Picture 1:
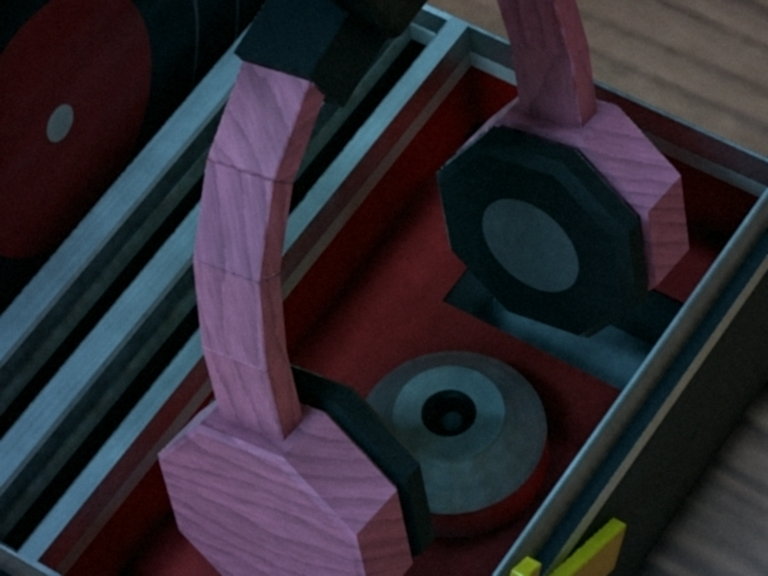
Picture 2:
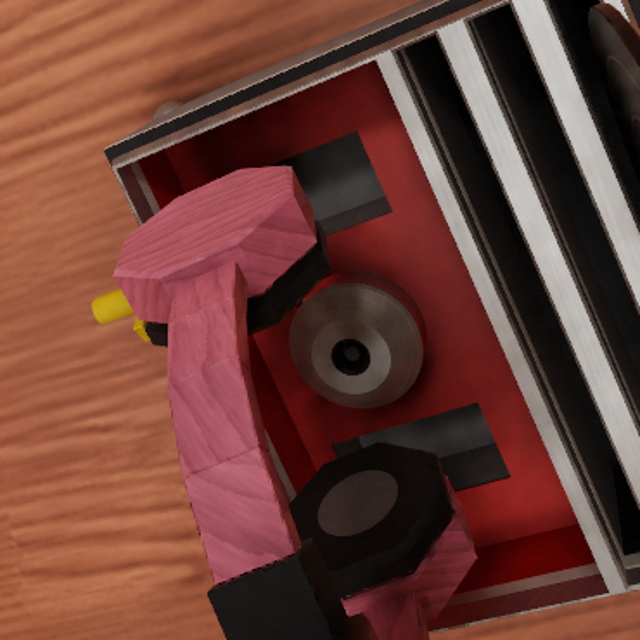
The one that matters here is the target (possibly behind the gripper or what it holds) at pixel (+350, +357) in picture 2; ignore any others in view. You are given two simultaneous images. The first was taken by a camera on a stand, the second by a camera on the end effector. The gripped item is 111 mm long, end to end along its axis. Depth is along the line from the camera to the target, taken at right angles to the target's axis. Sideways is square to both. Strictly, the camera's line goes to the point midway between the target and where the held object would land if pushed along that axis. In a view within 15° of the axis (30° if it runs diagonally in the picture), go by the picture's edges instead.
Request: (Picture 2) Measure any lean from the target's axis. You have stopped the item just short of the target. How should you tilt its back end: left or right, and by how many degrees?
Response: Left, 15°
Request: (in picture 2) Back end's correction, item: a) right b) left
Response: b
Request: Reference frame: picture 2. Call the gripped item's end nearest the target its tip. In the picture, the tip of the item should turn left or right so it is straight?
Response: right
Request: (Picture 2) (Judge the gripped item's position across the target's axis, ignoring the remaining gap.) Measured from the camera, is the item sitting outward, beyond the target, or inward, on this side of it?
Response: Inward
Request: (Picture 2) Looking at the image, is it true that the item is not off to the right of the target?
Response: Yes
